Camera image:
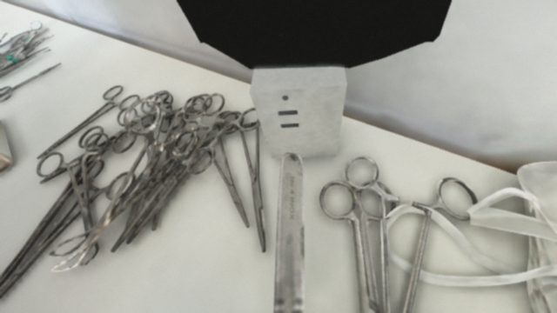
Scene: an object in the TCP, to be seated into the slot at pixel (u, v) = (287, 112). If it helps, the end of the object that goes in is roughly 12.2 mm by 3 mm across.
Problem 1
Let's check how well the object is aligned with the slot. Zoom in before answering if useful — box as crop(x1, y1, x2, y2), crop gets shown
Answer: crop(230, 70, 390, 230)
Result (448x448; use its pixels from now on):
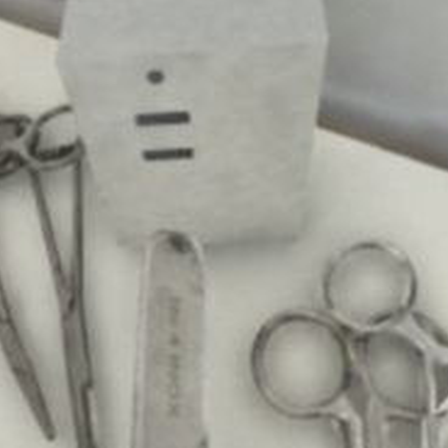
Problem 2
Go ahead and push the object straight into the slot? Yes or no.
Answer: No. Swing the object's back end 4° away from the camera, pivoting on its leading end. Twist it 18° counterclockwise, as seen from its back end. Shift the object 3.7 mm left and 2.6 mm away from the camera. Then push it straight in.
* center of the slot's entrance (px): (162, 118)
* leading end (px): (173, 234)
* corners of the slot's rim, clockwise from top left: (133, 114), (189, 111), (190, 123), (136, 126)
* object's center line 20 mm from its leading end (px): (171, 322)
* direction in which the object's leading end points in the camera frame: [0.05, -0.80, 0.60]
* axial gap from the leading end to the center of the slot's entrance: 34.1 mm
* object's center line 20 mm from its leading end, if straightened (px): (170, 325)
